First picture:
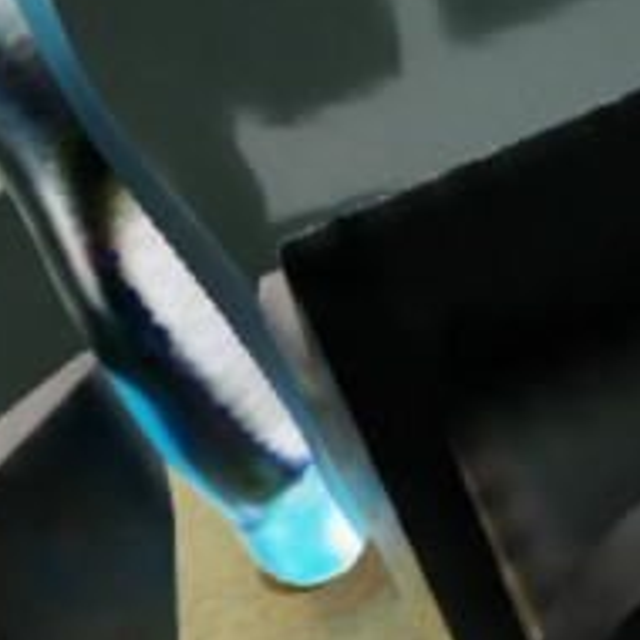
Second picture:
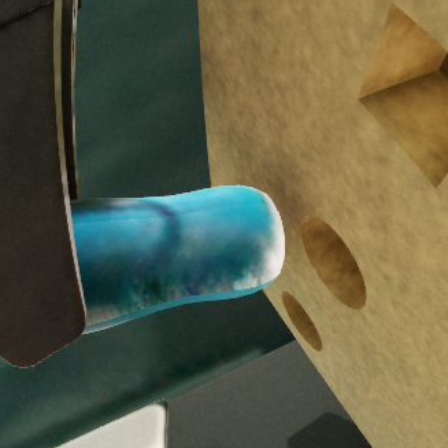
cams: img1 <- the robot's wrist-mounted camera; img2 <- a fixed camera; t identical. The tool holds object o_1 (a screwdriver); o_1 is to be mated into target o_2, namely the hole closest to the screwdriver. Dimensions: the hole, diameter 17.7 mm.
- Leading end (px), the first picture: (320, 542)
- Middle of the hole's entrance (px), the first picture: (312, 552)
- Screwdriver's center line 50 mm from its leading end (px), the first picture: (154, 291)
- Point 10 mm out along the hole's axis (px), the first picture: (285, 501)
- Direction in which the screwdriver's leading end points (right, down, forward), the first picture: [0.28, 0.56, 0.78]
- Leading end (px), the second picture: (272, 235)
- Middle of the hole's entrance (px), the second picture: (331, 263)
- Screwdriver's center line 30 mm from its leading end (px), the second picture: (80, 266)
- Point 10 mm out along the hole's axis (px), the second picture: (281, 294)
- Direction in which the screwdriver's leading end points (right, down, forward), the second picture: [0.88, -0.18, 0.44]
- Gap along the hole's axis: 6.5 mm
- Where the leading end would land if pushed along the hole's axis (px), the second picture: (304, 217)
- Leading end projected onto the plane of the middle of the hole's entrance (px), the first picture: (337, 577)

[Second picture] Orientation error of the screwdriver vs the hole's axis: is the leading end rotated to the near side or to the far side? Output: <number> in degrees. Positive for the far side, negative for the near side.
9

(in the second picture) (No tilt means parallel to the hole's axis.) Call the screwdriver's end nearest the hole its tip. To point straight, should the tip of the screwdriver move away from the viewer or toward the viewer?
toward

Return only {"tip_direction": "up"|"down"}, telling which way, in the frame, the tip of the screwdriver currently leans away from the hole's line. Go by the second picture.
{"tip_direction": "down"}

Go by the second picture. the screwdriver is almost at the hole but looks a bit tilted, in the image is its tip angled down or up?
its tip is angled down.

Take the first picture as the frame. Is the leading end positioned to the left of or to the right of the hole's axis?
Right

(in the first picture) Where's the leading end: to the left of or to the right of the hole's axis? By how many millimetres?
Right, 1.7 mm
